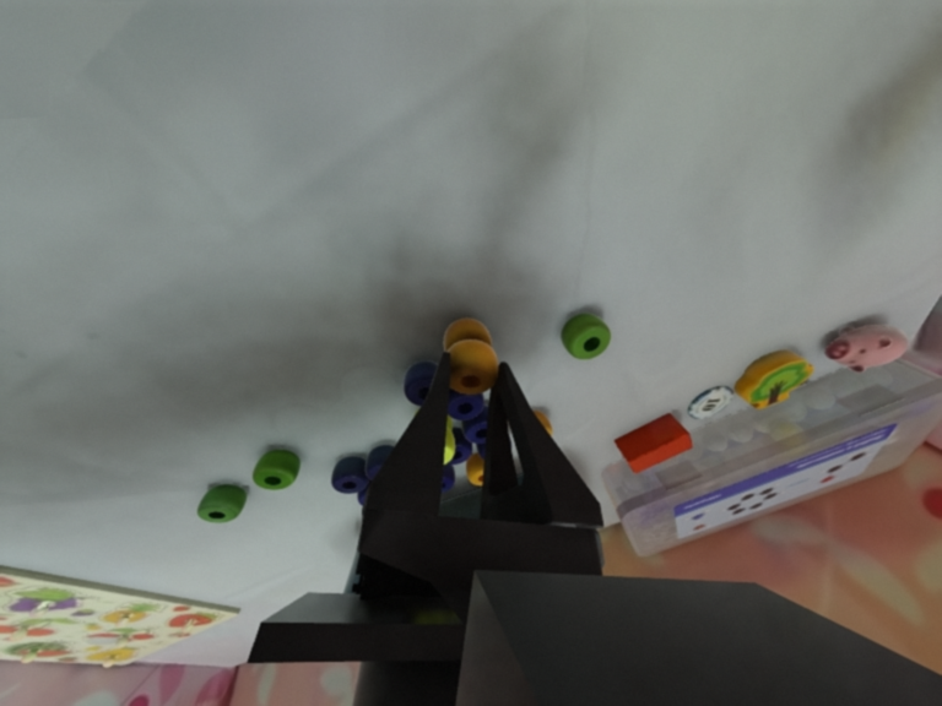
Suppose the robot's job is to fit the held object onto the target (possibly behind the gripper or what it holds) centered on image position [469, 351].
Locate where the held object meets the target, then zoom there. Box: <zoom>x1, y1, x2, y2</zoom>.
<zoom>410, 280, 540, 410</zoom>
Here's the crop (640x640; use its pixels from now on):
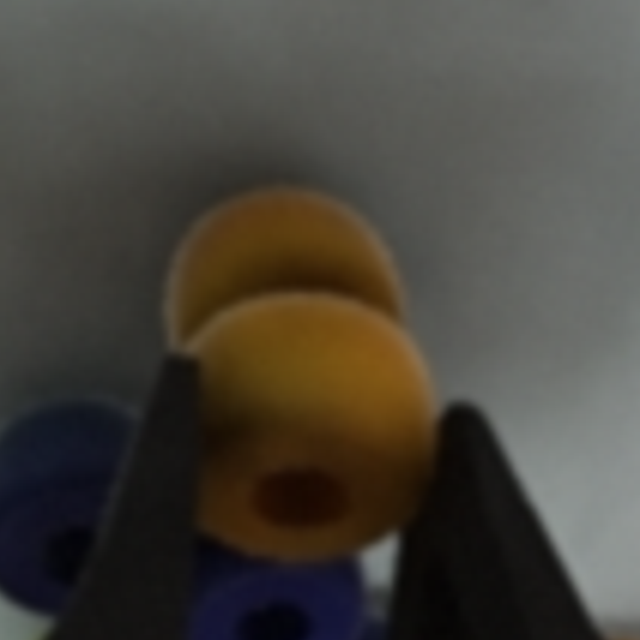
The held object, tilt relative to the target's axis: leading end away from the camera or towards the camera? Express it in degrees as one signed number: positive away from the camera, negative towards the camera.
-11
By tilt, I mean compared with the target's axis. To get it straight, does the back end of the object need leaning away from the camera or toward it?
Toward the camera
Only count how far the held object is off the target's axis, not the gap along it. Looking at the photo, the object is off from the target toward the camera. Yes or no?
Yes
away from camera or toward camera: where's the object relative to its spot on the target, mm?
toward camera, 4.4 mm
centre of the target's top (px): (296, 353)
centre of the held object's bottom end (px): (302, 365)
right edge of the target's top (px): (400, 326)
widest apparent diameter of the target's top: 213 px
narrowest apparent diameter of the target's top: 169 px
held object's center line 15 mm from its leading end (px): (300, 472)
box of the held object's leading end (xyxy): [185, 284, 417, 436]
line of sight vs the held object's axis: 49 degrees
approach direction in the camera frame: [-0.16, -0.58, 0.80]
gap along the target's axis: 8.3 mm
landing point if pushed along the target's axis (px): (290, 323)
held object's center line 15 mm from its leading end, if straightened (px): (325, 449)
